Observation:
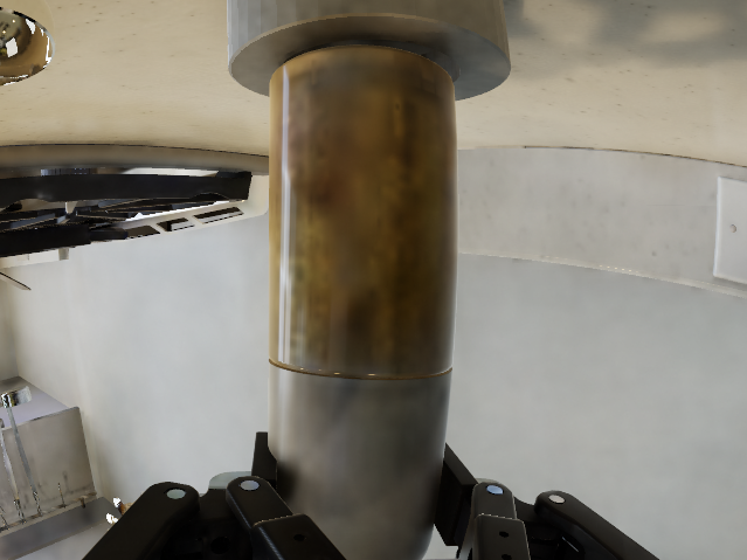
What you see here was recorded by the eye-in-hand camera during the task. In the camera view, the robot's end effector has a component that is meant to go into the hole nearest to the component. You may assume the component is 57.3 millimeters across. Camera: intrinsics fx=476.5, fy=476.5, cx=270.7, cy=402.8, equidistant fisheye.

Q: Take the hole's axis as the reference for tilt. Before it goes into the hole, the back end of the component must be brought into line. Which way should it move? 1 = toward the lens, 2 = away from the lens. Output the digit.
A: 2
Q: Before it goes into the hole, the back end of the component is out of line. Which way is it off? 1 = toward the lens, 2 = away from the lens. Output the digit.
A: 1
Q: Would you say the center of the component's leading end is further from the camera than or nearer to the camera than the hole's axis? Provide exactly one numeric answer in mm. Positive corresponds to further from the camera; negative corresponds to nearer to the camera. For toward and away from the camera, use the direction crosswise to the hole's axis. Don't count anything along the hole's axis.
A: -5
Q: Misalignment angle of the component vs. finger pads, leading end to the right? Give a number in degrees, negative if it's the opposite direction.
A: -2
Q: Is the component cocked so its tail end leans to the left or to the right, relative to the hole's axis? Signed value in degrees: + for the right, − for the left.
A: -1
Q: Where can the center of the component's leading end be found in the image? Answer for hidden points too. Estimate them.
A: (361, 83)
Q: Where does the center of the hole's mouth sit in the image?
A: (369, 73)
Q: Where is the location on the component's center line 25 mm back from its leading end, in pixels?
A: (363, 155)
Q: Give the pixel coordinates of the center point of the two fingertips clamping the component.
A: (347, 457)
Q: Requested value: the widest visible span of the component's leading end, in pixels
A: 183 px
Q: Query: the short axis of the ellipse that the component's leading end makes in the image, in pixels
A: 70 px
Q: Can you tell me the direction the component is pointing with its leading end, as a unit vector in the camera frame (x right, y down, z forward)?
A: [0.00, -0.97, -0.25]
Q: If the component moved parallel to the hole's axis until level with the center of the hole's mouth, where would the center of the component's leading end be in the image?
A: (360, 68)
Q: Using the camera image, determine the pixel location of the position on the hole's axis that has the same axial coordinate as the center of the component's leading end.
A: (370, 88)
